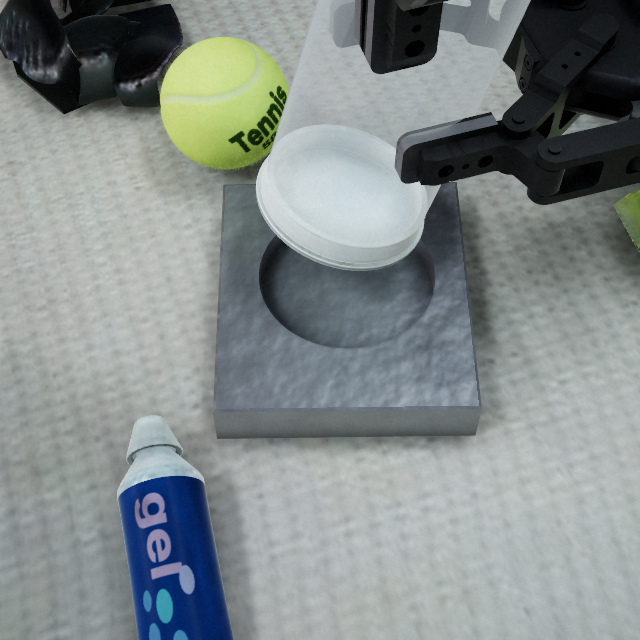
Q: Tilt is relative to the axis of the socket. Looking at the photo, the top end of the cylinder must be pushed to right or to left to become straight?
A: left
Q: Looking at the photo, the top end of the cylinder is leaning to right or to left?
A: right
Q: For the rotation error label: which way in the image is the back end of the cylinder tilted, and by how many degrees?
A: Right, 15°
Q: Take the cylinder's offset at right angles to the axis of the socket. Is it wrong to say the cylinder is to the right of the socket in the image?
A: Yes
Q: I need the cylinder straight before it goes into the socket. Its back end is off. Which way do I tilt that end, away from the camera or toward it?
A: Toward the camera.
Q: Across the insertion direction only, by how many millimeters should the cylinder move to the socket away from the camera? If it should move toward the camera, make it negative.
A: -16.8 mm
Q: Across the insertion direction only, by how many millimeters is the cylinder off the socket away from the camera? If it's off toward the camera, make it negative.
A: +16.8 mm
